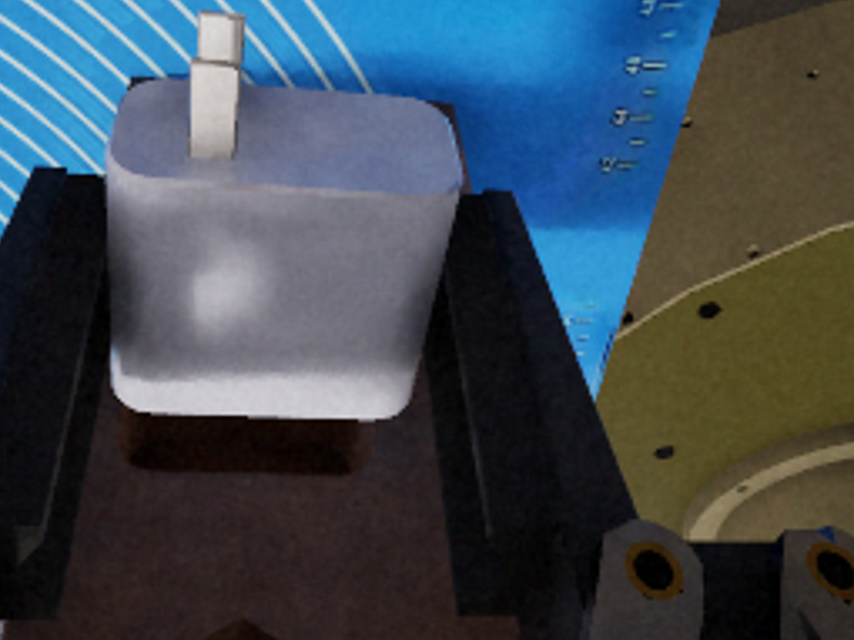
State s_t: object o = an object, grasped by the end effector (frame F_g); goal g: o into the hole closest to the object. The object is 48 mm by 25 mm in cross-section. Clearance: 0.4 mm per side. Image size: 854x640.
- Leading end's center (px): [266, 354]
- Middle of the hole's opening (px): [249, 412]
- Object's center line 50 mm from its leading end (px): [292, 104]
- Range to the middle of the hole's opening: 19.1 cm
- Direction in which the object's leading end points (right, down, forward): [-0.13, 0.82, 0.56]
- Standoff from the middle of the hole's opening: 31.6 mm
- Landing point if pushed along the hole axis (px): [251, 459]
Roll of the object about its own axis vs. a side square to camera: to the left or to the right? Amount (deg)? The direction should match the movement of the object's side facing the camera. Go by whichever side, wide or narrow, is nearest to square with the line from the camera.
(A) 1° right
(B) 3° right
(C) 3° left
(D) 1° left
B
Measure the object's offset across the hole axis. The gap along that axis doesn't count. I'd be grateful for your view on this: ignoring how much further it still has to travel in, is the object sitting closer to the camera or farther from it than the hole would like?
closer
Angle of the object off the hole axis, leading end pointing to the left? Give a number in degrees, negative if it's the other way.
-1
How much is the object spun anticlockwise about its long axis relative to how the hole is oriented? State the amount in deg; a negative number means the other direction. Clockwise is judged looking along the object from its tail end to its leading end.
0
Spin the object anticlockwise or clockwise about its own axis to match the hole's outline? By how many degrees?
0°
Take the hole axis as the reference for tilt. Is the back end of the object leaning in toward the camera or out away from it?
away
